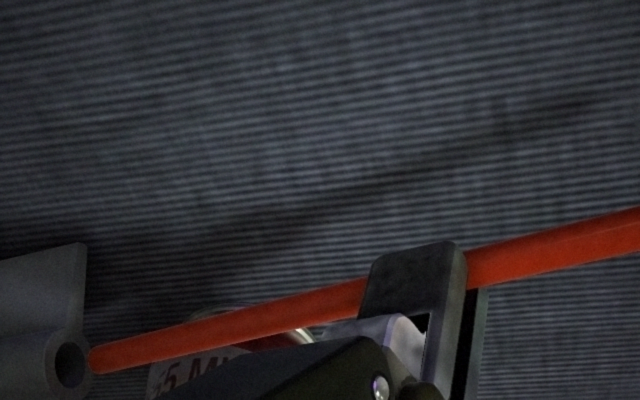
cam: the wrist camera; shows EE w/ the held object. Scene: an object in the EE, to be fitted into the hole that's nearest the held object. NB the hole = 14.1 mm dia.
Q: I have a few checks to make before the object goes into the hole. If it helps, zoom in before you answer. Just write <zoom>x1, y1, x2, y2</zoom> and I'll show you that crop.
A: <zoom>30, 220, 210, 400</zoom>
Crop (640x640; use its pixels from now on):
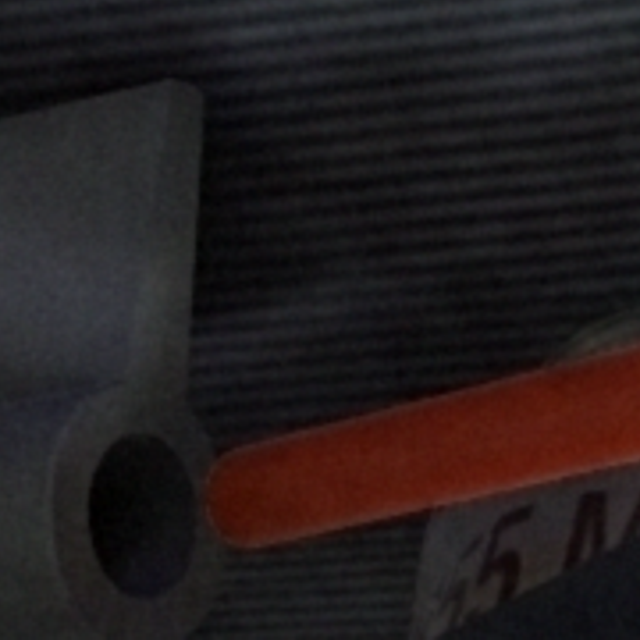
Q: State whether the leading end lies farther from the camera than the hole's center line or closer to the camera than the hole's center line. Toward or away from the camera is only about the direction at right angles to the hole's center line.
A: farther
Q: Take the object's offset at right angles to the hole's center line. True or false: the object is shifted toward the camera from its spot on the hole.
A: False
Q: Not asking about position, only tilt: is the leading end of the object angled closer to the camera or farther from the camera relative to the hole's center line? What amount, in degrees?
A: farther, 13 degrees
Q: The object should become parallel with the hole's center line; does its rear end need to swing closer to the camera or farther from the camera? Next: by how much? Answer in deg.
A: farther, 13 degrees
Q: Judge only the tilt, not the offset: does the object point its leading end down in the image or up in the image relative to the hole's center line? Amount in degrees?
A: down, 2 degrees
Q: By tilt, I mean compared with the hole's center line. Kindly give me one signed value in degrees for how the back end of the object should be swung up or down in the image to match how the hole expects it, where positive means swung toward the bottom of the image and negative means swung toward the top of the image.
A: +2°
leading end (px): [244, 498]
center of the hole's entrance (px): [144, 515]
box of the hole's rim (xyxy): [88, 432, 197, 600]
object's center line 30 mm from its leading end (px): [500, 435]
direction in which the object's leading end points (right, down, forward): [-0.83, 0.28, 0.48]
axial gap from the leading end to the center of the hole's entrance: 8 mm
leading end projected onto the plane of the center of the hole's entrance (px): [161, 513]
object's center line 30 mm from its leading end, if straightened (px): [553, 443]
